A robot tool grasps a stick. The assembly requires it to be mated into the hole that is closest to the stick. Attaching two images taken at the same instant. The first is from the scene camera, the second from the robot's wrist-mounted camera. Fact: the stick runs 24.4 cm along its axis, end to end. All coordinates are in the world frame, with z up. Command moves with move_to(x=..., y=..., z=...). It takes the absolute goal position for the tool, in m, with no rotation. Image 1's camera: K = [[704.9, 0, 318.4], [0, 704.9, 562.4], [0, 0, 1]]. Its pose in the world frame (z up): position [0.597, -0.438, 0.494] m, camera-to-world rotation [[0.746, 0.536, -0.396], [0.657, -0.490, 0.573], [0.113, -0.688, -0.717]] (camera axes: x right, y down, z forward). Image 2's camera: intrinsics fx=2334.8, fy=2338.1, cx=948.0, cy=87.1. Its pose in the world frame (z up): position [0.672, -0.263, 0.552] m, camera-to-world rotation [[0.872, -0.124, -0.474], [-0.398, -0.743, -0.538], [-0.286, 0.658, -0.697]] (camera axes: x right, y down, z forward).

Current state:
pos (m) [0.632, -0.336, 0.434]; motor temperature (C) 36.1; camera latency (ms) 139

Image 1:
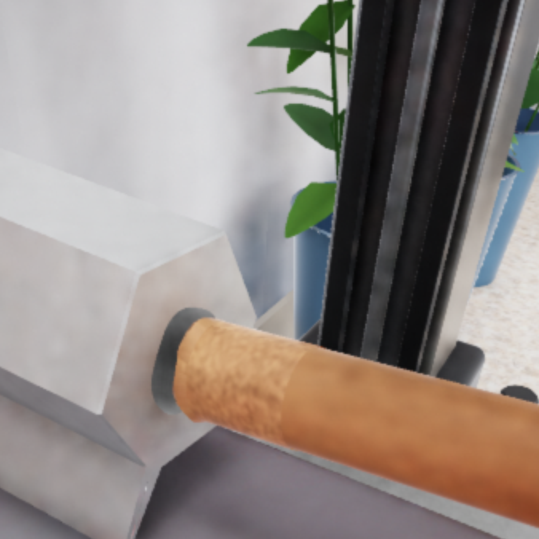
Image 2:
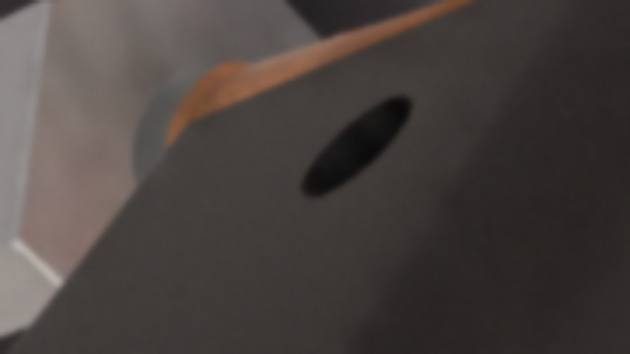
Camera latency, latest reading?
139 ms
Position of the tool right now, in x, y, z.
[0.632, -0.336, 0.434]
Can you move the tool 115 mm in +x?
move_to(x=0.747, y=-0.336, z=0.434)
